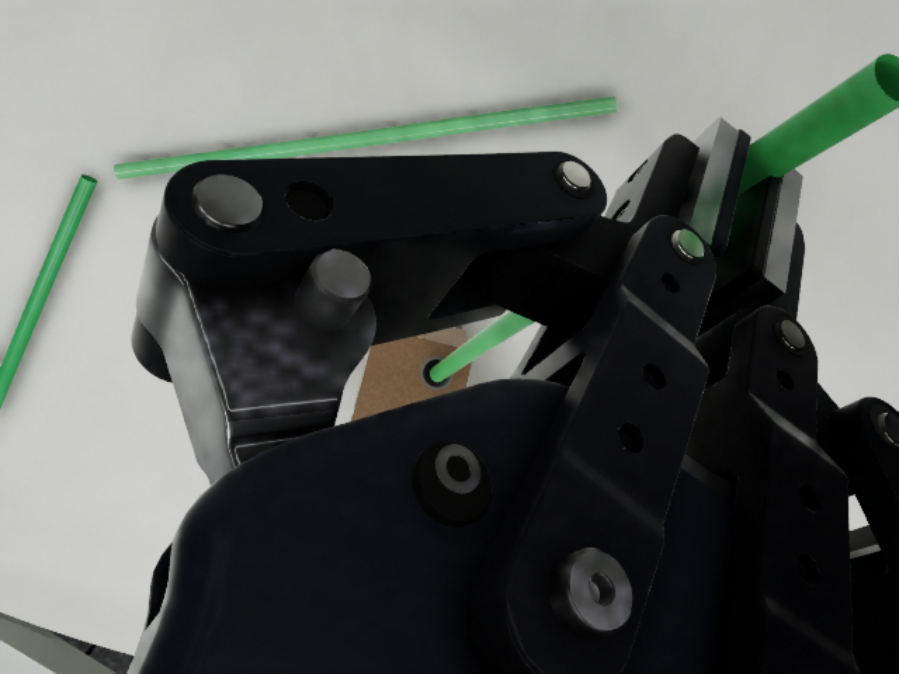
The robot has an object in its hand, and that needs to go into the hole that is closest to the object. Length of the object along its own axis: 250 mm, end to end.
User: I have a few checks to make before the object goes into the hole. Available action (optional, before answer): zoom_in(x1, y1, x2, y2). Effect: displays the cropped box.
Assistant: zoom_in(370, 290, 520, 440)
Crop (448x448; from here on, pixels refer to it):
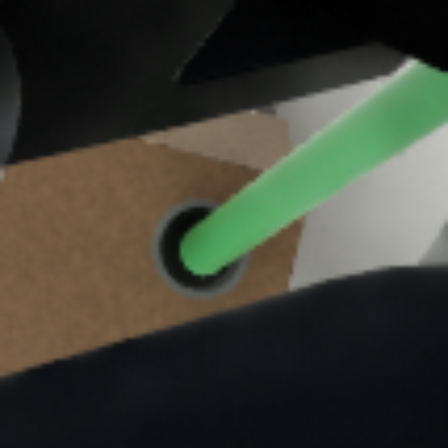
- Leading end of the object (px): (202, 251)
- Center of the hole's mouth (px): (201, 249)
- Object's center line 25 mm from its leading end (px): (247, 222)
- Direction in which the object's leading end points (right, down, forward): [-0.28, 0.22, 0.93]
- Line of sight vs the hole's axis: 6°
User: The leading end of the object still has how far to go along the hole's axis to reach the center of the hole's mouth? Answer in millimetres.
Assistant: Unclear from nearly end-on: about 0 to 26 mm. A look from the side would help.
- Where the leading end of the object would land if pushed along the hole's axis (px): (201, 250)
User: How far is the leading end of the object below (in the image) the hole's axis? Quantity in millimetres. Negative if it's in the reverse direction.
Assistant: 0
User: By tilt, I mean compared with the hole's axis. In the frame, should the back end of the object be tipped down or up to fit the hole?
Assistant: down
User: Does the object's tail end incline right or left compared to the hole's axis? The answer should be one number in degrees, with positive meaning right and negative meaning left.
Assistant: +10
